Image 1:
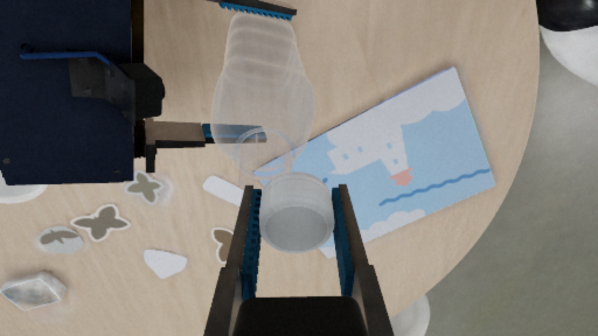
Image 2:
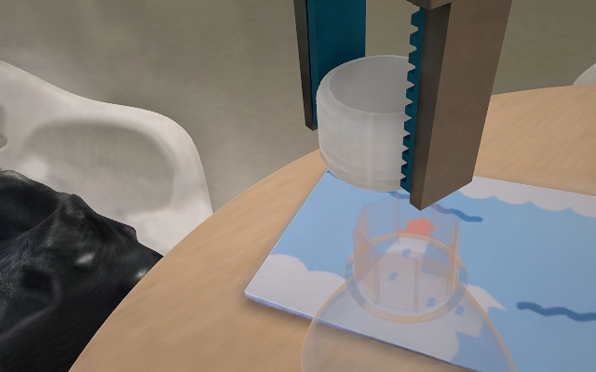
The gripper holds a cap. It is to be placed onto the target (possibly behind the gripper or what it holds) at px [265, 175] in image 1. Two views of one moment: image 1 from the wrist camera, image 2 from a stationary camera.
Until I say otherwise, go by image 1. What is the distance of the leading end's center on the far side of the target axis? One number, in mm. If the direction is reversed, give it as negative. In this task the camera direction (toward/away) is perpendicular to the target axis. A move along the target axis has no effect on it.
+5.1
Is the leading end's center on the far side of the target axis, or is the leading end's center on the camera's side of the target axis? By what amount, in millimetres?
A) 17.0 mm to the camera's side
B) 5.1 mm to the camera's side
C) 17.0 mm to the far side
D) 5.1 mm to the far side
D
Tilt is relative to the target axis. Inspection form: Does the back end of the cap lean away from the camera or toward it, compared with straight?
The back end leans 2° toward the camera.
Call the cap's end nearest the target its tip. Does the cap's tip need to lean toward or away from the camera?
It needs to lean toward the camera.
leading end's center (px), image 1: [295, 197]
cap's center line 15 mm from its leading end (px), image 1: [296, 218]
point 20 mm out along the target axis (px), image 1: [266, 202]
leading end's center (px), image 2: [382, 155]
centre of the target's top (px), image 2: [406, 224]
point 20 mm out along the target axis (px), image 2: [406, 158]
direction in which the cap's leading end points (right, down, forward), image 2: [0.08, 0.76, 0.65]
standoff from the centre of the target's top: 12.6 mm
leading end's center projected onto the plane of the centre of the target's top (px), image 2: [383, 193]
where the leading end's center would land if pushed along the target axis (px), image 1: [293, 180]
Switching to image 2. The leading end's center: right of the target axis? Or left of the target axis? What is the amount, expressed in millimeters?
5.8 mm left
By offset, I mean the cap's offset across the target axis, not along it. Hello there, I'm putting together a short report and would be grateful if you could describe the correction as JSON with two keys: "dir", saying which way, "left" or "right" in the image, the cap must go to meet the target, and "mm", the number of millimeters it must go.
{"dir": "right", "mm": 5.8}
